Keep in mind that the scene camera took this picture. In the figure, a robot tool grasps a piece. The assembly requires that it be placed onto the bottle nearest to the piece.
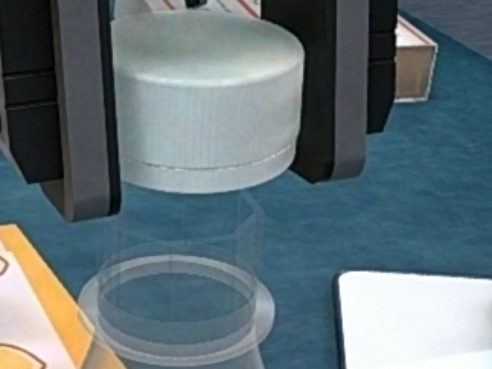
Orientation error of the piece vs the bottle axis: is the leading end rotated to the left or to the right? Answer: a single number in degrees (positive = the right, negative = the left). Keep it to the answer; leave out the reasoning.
0.6
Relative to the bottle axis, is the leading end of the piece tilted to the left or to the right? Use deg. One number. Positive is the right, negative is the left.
0.6
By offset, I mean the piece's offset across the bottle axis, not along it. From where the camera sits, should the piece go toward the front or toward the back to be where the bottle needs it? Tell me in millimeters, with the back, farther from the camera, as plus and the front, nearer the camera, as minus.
+2.6 mm
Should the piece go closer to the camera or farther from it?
Farther
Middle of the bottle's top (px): (179, 206)
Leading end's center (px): (191, 147)
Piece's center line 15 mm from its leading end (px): (193, 51)
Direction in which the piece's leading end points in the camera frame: [-0.03, 0.92, 0.40]
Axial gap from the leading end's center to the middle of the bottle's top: 11.0 mm
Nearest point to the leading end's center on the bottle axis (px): (182, 140)
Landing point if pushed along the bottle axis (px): (188, 214)
